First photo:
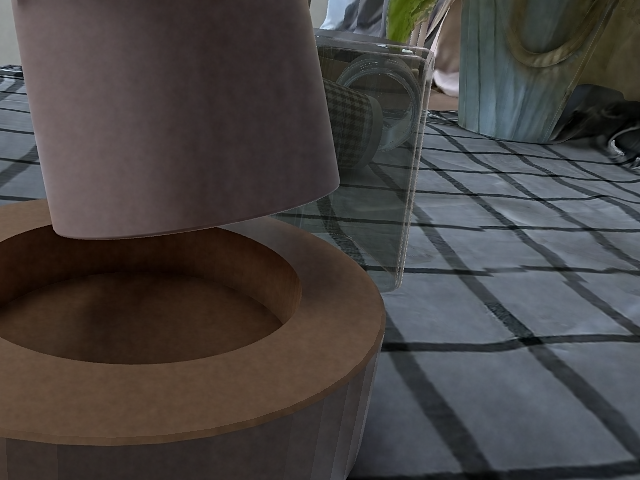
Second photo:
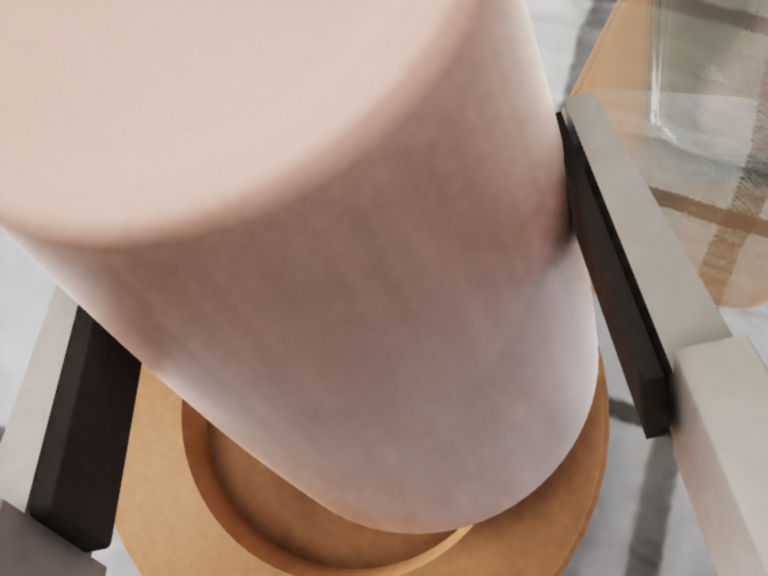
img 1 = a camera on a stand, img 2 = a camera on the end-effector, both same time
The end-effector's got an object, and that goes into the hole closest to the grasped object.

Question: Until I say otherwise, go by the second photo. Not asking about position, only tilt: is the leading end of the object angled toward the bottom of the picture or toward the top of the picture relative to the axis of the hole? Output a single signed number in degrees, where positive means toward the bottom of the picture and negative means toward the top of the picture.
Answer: 14.6
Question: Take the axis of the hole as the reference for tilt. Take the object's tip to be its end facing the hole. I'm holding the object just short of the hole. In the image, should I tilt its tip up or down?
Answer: Up
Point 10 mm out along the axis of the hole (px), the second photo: [339, 405]
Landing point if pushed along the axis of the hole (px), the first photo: [199, 250]
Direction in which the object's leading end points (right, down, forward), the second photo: [0.25, 0.42, 0.87]
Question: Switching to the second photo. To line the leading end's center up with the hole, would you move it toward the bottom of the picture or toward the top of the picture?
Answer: Down
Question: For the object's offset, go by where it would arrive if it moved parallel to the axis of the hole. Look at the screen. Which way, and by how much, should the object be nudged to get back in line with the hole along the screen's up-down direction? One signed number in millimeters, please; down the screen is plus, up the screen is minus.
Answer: +10.8 mm
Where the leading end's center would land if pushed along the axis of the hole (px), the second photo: [421, 360]
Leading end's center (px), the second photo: [419, 354]
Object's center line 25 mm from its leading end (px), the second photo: [392, 309]
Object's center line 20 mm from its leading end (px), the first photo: [189, 128]
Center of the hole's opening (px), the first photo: [144, 273]
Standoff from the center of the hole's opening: 14.0 mm
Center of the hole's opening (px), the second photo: [345, 407]
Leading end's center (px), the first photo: [202, 203]
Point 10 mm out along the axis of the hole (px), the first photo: [146, 236]
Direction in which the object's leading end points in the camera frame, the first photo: [0.13, 0.96, 0.24]
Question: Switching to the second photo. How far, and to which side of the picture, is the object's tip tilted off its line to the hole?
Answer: 9.6° to the right
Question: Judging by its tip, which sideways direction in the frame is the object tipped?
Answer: Right
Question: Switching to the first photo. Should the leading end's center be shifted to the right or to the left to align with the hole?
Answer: Left
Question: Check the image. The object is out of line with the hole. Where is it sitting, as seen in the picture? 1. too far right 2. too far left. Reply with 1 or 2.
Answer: 1
